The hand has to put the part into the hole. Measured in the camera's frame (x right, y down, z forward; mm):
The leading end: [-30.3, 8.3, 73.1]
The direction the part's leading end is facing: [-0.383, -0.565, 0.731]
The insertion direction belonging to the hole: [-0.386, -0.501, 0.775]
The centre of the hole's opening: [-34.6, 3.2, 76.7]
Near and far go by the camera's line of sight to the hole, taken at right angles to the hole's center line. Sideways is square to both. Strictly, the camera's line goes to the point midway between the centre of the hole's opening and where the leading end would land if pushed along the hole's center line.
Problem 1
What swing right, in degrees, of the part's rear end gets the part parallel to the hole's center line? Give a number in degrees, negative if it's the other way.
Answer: -1
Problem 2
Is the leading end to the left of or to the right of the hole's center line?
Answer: right
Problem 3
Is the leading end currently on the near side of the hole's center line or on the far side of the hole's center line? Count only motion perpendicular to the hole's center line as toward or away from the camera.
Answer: far side
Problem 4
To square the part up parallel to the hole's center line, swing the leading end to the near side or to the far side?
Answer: far side
